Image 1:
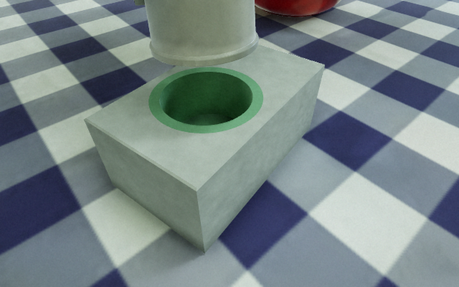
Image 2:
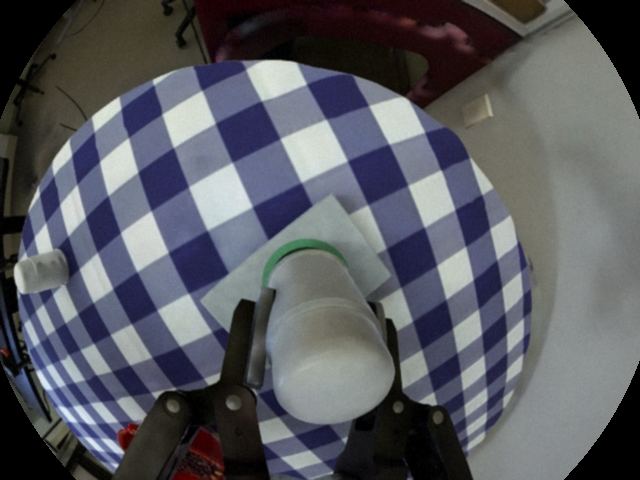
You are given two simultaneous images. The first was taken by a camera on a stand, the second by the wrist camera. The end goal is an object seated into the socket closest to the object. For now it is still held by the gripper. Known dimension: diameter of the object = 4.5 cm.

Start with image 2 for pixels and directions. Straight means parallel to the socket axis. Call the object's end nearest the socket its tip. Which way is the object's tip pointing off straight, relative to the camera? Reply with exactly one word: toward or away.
toward

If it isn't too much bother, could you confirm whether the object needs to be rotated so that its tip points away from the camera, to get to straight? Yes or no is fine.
Yes

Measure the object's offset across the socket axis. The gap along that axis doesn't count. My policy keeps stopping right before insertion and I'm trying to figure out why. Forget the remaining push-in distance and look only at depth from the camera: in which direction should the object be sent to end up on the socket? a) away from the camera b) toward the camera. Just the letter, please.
a

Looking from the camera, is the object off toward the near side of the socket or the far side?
Near side

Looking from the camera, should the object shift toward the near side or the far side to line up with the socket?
Far side
